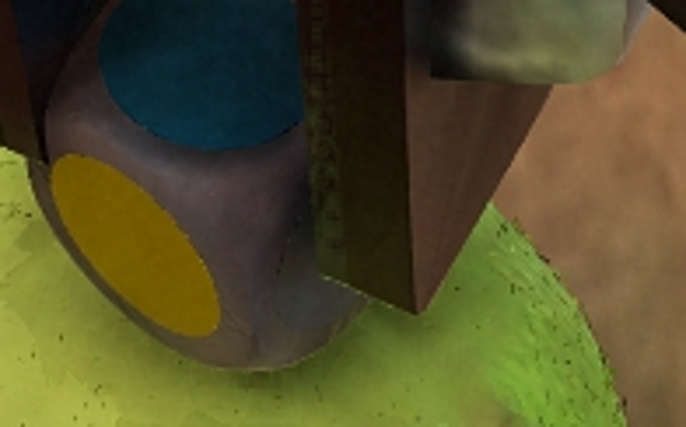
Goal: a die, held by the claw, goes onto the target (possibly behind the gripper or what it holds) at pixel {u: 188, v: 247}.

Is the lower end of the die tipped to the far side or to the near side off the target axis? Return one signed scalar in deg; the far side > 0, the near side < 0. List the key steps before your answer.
If it were straight, the die would be seen about 39° from end-on
It's seen about 38° from end-on
Its rear end leans 39 - 38 = 1° to the near side, so its lower end points to the far side
So: 1
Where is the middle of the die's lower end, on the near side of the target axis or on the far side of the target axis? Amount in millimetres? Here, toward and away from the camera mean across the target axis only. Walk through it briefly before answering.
Lower end at [240, 250], target at [188, 247]
Gap along the axis ≈ 1.1 mm
Pushed straight on, it lands at [240, 260]
Its miss has a component of 15.1 px to the near side
Scale that way ≈ 11.72 px/mm
Offset = 15.1 / 11.72 = 1.3 mm
So: Near side, 1.3 mm
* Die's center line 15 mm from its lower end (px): [233, 103]
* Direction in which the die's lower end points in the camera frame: [0.03, 0.68, 0.73]
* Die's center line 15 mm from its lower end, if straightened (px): [235, 100]
